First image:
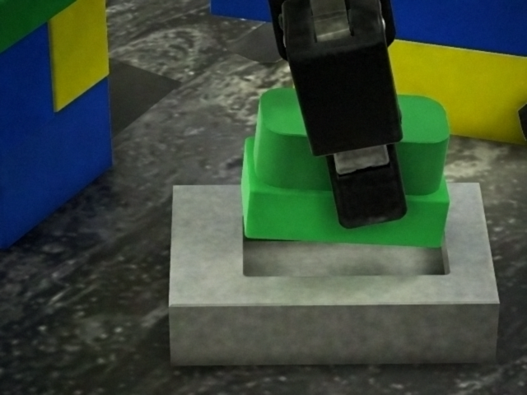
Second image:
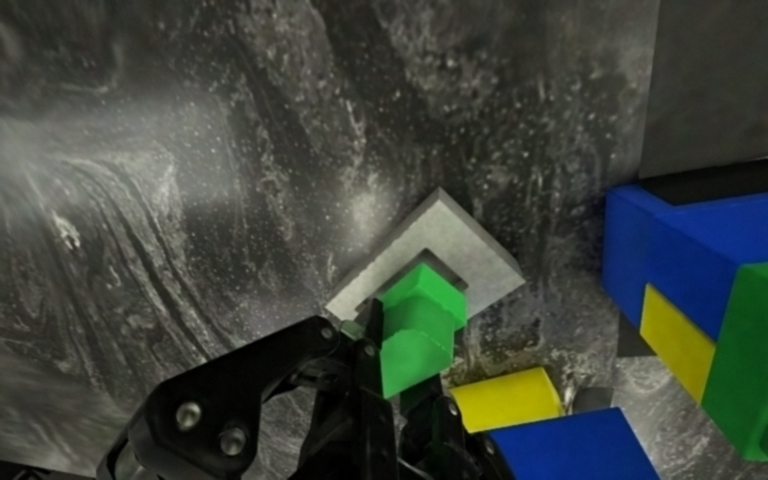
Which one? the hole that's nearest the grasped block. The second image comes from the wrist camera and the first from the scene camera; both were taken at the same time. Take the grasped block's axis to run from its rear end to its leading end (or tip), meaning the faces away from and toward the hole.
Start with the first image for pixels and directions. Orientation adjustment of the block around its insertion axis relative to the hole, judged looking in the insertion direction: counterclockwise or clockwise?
clockwise
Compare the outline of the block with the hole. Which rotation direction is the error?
Counterclockwise
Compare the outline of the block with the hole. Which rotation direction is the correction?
Clockwise
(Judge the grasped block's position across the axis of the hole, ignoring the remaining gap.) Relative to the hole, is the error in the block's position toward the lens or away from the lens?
Toward the lens
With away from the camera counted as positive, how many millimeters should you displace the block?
1.4 mm
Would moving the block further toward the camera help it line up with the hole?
No
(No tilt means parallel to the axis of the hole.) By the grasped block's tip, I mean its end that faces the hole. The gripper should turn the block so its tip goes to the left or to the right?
So the tip goes to the right.
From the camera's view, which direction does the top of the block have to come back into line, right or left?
Left
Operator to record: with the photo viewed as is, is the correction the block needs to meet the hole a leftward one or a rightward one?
Rightward
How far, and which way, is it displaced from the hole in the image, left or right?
1.7 mm left
